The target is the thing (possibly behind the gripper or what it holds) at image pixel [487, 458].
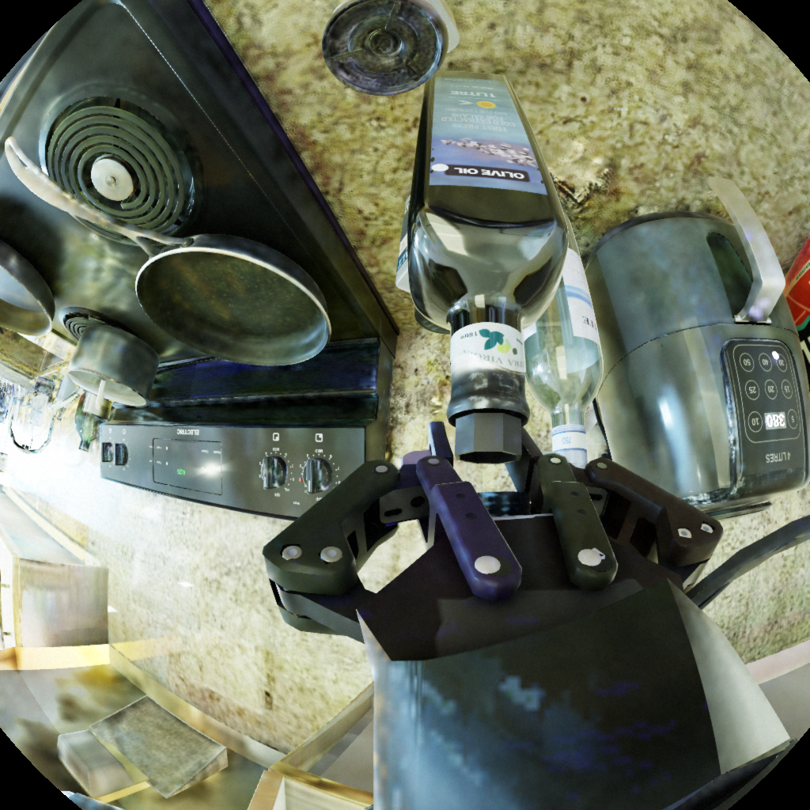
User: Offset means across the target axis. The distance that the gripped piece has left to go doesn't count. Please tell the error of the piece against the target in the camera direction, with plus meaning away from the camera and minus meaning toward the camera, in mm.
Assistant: +5.3 mm
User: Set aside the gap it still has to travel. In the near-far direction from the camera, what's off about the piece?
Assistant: It's too far from the camera.
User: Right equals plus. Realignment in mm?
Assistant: -0.8 mm
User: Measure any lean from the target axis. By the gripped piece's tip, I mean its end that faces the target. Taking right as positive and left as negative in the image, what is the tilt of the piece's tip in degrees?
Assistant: -3°
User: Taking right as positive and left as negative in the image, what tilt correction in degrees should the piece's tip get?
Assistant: 3°
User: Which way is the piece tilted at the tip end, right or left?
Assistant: Left
